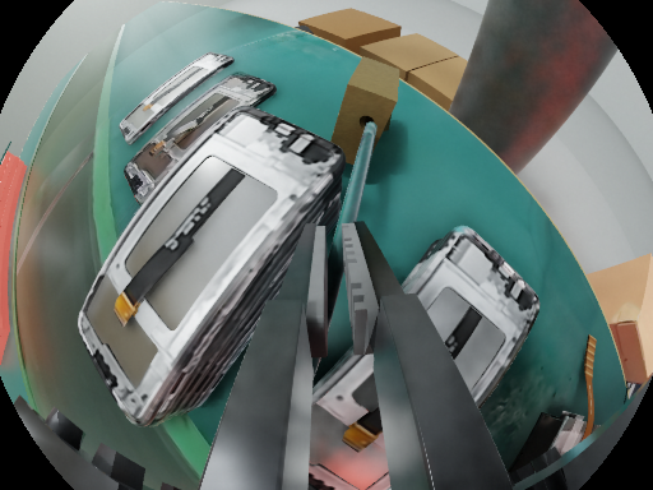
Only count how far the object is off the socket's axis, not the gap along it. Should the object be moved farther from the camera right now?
Yes

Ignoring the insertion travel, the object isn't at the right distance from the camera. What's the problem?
It's too close to the camera.

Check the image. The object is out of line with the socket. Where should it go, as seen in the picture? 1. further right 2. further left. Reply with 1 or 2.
2

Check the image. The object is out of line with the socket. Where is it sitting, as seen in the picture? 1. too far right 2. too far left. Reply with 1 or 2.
1

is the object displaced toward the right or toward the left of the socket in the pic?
toward the right

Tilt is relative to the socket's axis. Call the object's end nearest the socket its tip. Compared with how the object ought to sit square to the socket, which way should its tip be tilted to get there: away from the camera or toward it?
Away from the camera

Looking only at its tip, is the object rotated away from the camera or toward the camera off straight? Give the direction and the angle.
Toward the camera, 6°
